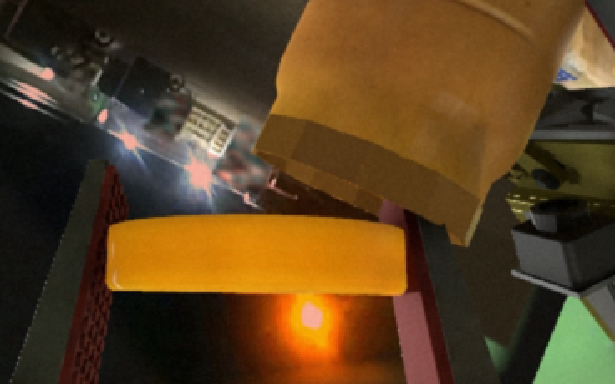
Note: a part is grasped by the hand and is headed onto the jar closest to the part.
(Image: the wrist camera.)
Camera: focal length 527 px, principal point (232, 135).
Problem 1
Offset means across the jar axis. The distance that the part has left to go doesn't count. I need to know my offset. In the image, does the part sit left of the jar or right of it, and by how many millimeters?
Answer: Left of it, 20 mm
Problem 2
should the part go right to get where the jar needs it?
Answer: yes
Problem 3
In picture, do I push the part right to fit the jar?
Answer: Yes
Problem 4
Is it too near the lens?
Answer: Yes
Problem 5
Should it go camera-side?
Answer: No.
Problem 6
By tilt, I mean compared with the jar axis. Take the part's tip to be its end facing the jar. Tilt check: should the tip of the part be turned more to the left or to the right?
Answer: right
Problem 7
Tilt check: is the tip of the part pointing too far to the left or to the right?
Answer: left
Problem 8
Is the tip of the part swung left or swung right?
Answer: It's swung left.
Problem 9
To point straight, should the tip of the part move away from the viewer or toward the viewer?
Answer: toward
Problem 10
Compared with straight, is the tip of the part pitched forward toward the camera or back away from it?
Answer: The tip is pitched back away from the camera.
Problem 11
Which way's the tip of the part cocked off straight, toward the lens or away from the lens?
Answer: Away
